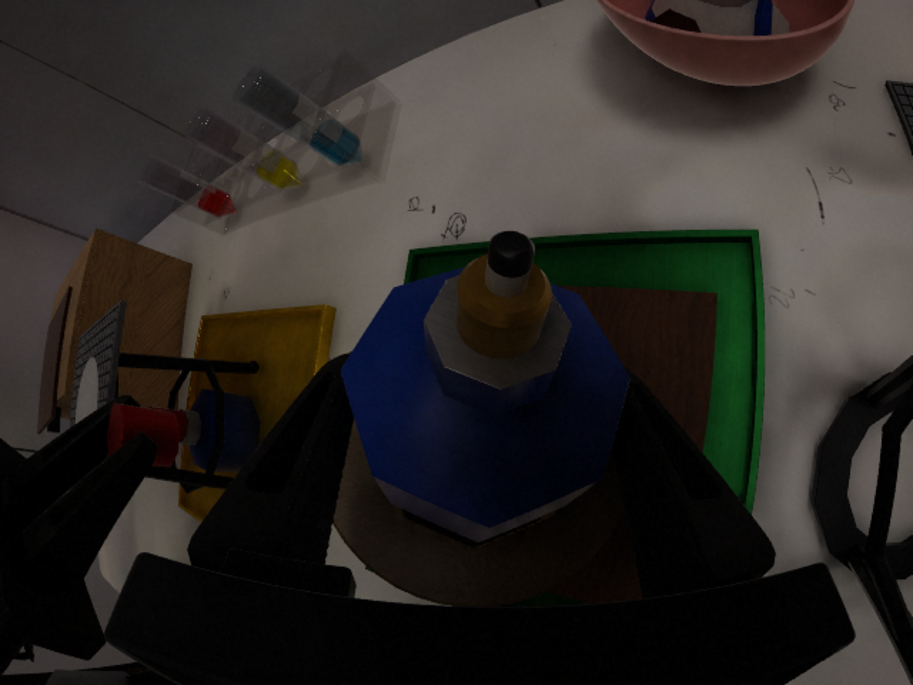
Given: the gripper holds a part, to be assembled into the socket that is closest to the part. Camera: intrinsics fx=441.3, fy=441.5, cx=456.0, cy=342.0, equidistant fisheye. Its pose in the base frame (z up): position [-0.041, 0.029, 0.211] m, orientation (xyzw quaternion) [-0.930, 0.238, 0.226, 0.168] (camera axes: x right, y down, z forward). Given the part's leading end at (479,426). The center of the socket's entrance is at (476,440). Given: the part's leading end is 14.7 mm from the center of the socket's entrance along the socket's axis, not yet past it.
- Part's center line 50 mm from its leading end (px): (495,338)
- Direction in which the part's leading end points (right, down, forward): [-0.02, 0.51, 0.86]
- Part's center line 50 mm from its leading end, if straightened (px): (491,354)
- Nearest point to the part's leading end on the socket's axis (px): (478,428)
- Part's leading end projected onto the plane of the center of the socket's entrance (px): (477,438)
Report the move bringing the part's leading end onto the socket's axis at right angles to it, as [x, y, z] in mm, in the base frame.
[-0.3, -0.6, 0.2]
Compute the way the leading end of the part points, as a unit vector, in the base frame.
[-0.57, -0.06, -0.82]
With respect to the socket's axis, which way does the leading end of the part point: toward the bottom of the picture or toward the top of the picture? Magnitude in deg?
Down, 4°
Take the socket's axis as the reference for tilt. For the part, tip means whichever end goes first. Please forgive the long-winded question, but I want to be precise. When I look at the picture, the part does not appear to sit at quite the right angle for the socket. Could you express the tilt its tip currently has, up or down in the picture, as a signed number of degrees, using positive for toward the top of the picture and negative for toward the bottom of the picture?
-4°
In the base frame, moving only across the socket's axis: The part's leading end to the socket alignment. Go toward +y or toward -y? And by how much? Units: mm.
-y, 0.6 mm
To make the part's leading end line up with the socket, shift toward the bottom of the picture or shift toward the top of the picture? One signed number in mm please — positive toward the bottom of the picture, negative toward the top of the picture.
+0.7
